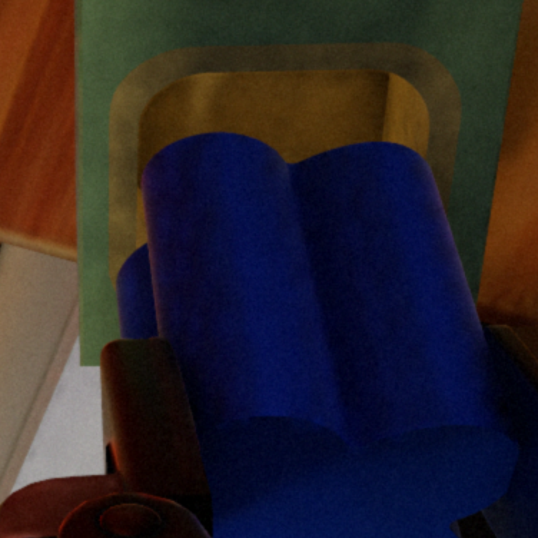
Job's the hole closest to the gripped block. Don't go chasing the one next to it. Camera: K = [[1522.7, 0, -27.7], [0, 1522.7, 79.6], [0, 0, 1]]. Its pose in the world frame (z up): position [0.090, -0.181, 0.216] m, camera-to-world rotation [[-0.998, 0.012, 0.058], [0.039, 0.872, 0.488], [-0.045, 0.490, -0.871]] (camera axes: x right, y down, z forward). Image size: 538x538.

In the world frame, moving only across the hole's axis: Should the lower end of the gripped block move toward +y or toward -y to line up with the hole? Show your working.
Move to the right ≈ 2.4 mm, along [-0.97, -0.23, 0.00]
Move away from the viewer ≈ 2.5 mm, along [-0.23, 0.97, 0.00]
y: 2.4 × -0.23 + 2.5 × 0.97 = 1.9 mm
=> +y
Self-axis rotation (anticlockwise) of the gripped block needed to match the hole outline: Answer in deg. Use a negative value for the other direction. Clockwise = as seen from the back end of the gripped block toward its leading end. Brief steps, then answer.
Across its leading end, its midline runs from (128, 229) to (408, 246)
Matched to the hole, that would run from (126, 242) to (413, 233)
So it's rolled about 8° clockwise
=> 8
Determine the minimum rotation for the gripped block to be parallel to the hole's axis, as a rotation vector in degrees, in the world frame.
[13, 2, 0]
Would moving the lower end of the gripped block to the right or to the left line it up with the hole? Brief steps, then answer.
Leading end at (269, 238), hole at (278, 194)
Gap along the axis ≈ 12.4 mm
Pushed straight in, it lands at (257, 183)
Its miss has a component of 18.3 px to the left
Scale that way ≈ 7.75 px/mm
Offset = 18.3 / 7.75 = 2.4 mm
=> Right
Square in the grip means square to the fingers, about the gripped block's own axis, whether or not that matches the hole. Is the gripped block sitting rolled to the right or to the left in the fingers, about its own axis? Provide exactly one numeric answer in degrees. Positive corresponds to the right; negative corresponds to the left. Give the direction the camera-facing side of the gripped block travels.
9
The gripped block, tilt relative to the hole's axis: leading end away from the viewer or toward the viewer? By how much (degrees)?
Toward, 13°
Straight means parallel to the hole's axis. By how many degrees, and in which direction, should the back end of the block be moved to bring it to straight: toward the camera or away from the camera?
13°, toward the camera
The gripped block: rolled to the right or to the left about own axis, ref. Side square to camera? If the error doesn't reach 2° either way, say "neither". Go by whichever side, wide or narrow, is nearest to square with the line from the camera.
Right
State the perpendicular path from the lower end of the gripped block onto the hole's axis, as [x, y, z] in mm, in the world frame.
[-2.9, 1.8, 0.0]
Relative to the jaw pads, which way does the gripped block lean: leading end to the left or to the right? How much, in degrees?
0°
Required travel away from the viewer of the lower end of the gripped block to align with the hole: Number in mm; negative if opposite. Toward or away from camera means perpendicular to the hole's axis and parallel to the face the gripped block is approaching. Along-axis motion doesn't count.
2.5
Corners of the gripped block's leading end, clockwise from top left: (153, 124), (452, 144), (369, 336), (105, 320)
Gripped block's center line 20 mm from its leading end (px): (295, 369)
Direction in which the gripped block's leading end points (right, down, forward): [0.00, -0.67, 0.74]
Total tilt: 13°
